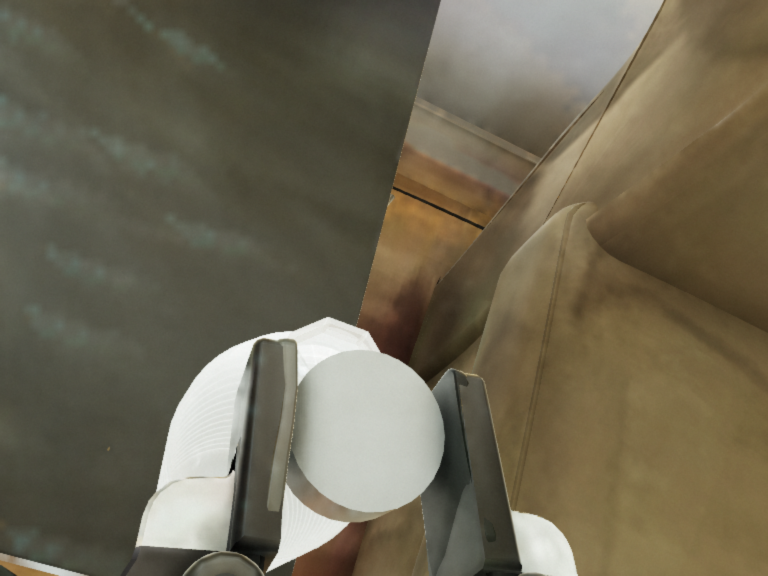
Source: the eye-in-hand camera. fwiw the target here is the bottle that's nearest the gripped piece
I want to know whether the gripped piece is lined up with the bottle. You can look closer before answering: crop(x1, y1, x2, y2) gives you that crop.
crop(90, 136, 530, 576)
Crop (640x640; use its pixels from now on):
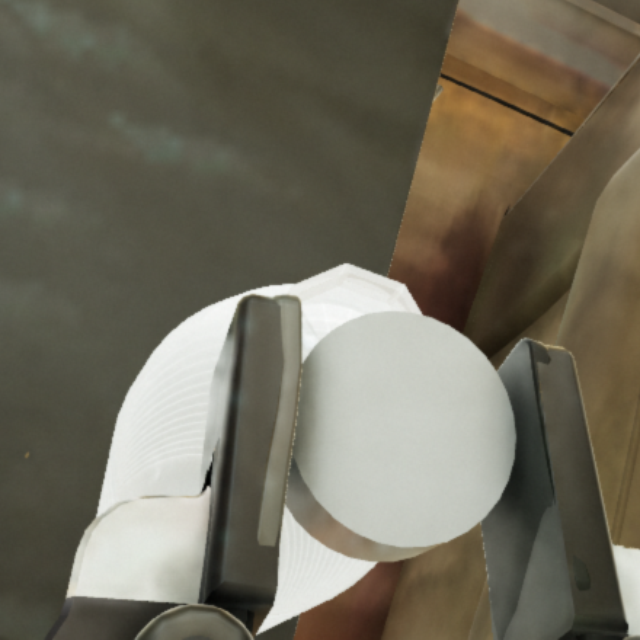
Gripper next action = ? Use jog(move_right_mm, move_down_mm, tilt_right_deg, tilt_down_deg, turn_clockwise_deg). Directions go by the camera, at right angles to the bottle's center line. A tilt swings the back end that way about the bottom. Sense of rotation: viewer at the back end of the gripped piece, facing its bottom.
jog(-2.9, -15.8, 0, -1, 0)
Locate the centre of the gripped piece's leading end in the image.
(378,446)
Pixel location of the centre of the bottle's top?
(356,340)
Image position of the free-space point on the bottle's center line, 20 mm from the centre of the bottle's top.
(400,284)
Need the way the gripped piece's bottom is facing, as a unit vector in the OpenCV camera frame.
[-0.33, 0.45, 0.83]
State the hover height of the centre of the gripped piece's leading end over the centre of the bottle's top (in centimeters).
0.28 cm
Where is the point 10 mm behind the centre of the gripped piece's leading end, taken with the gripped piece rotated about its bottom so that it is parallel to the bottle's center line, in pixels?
(401,425)
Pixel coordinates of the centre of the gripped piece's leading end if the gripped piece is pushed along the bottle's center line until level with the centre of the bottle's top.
(372,451)
